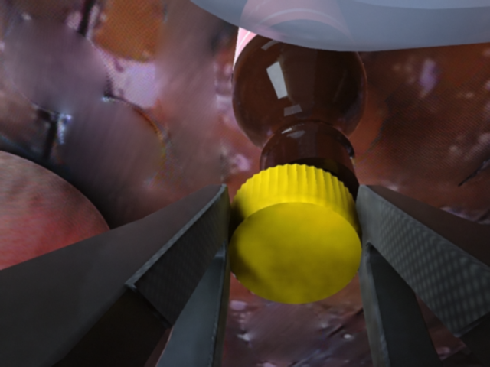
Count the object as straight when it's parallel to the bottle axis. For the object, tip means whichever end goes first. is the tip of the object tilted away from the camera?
yes
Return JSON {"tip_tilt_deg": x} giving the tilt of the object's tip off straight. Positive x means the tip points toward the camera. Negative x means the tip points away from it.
{"tip_tilt_deg": -8.5}
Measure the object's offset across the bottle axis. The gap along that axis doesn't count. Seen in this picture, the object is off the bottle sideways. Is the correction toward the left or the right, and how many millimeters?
Toward the right, 5 mm
